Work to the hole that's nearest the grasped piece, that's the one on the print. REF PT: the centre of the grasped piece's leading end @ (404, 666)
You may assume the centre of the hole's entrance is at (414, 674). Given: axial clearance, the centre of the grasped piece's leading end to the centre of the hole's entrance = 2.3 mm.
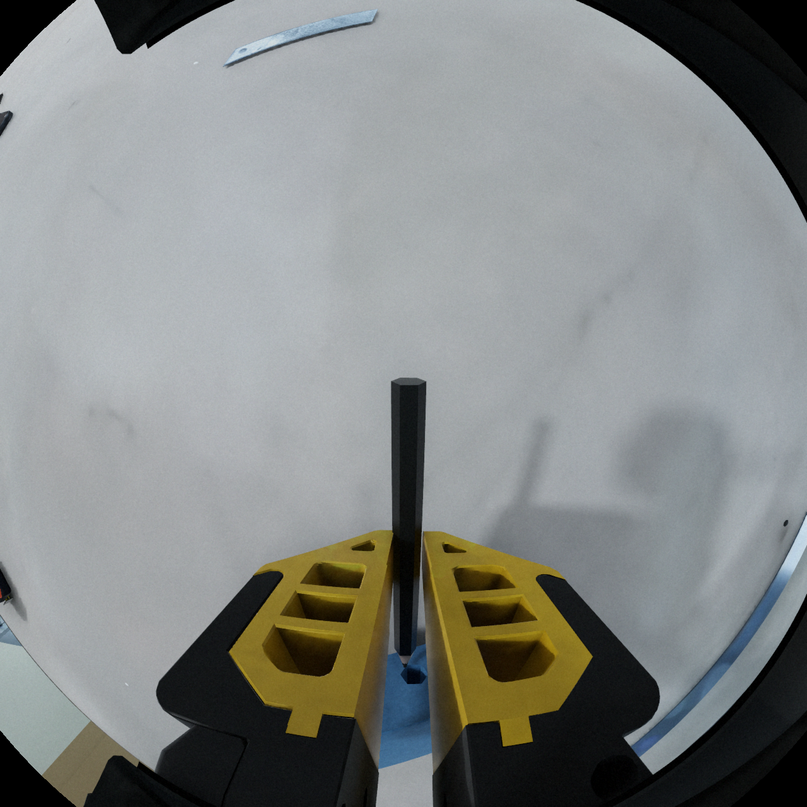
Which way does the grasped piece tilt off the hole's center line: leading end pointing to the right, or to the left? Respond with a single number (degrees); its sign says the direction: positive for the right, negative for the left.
-0.6
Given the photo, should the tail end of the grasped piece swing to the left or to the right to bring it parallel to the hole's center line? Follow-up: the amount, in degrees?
Left, 0.6°
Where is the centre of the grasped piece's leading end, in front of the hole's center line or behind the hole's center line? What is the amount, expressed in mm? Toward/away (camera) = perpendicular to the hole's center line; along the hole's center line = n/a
Behind, 2.2 mm
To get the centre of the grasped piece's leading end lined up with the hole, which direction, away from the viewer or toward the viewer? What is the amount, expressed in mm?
Toward, 2.2 mm
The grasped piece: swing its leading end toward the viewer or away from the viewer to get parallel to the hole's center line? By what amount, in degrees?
Toward, 0.2°
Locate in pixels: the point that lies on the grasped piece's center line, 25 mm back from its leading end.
(405, 629)
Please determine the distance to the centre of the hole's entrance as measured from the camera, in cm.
14.3 cm
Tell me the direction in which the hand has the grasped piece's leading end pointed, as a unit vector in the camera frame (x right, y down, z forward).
[-0.01, 0.95, 0.30]
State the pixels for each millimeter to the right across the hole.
2.7
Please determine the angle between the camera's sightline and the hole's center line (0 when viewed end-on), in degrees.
29.6°
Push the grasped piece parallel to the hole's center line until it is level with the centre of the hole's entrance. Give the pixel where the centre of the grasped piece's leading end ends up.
(404, 669)
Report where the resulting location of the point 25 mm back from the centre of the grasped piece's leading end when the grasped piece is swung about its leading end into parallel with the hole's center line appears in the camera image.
(404, 628)
